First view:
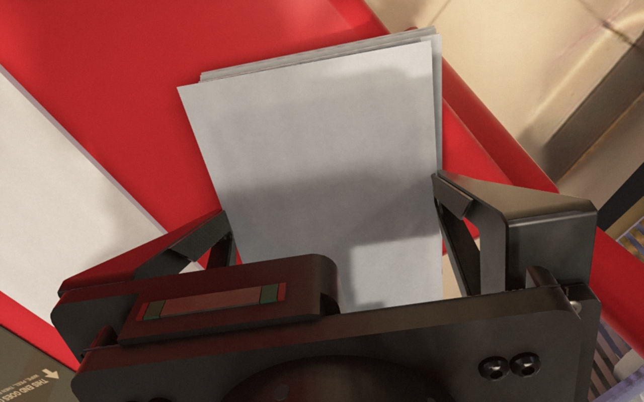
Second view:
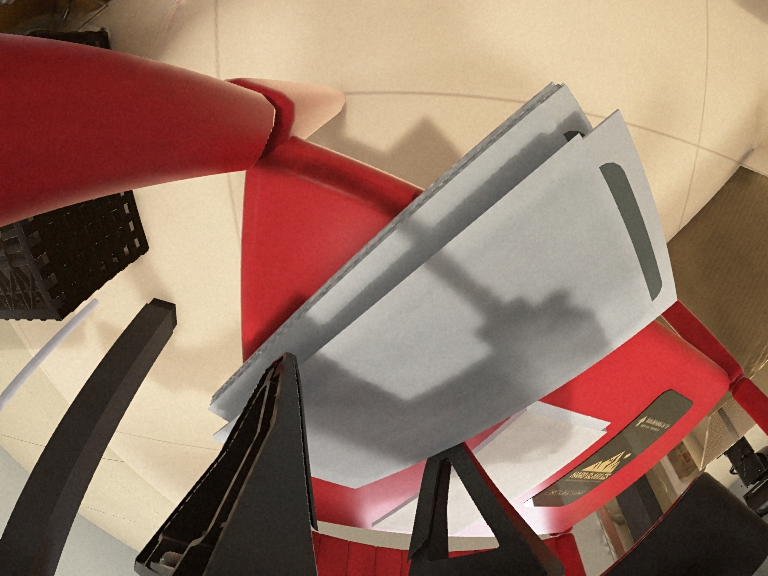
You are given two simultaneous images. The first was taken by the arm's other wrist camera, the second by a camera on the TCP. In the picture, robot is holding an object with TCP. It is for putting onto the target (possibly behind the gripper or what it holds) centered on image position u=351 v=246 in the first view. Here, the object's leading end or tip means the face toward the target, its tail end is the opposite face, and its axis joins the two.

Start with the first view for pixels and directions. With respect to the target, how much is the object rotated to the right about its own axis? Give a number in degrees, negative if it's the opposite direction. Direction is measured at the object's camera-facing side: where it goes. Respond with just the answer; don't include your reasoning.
-0.2
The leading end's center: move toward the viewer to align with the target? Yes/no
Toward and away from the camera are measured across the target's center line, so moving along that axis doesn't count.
yes
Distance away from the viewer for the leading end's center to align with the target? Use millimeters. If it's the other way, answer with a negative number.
-1
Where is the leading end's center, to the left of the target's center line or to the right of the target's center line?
left
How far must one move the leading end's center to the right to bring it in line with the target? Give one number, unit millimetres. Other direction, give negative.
6
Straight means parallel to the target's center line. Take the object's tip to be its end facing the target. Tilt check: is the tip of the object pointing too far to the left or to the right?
right
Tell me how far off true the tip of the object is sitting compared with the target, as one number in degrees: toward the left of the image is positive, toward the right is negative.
-5.8°
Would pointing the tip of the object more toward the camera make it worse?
No
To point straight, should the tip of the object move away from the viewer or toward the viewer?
toward
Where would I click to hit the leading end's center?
x=341, y=265
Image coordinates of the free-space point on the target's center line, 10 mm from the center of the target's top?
x=355, y=261
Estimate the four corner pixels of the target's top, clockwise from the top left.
x=196, y=84, x=443, y=34, x=443, y=343, x=295, y=373
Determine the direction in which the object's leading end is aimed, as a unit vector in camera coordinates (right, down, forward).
[-0.01, -0.57, 0.82]
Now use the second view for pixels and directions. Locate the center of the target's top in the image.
x=421, y=363
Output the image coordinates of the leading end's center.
x=439, y=387
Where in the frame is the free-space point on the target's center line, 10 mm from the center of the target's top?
x=425, y=384
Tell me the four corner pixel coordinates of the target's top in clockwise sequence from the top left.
x=205, y=410, x=559, y=88, x=655, y=284, x=348, y=482
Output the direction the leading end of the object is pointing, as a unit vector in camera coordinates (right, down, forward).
[-0.07, -0.61, 0.79]
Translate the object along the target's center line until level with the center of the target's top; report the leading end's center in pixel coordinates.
x=435, y=369
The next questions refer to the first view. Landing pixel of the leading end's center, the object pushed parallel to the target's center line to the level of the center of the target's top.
x=338, y=251
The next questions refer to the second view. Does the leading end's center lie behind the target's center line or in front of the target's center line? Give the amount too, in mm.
behind, 4 mm
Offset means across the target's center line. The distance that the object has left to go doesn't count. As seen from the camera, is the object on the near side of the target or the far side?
far
